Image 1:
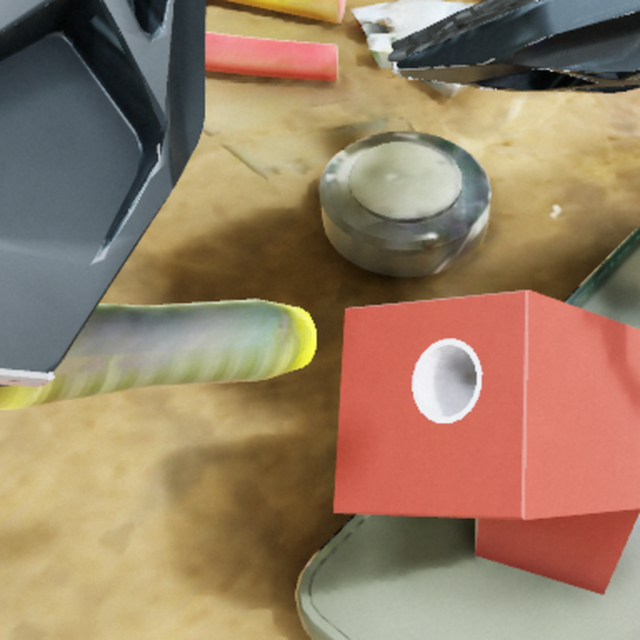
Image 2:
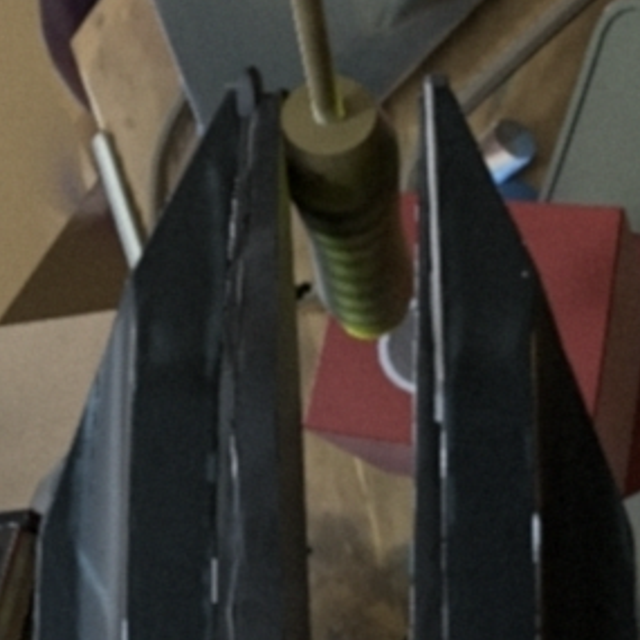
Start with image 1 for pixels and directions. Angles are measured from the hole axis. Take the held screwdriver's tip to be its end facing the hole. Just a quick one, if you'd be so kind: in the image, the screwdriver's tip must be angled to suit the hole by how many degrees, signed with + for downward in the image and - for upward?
+11.2°

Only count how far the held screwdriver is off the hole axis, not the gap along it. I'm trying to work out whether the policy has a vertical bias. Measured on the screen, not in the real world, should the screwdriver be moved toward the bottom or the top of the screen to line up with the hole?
Bottom

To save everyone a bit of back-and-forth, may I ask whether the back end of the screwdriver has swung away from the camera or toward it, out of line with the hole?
Away

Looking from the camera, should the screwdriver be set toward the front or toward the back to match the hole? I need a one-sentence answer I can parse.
It should be set toward the front.

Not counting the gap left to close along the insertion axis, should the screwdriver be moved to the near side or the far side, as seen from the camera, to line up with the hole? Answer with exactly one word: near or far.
near
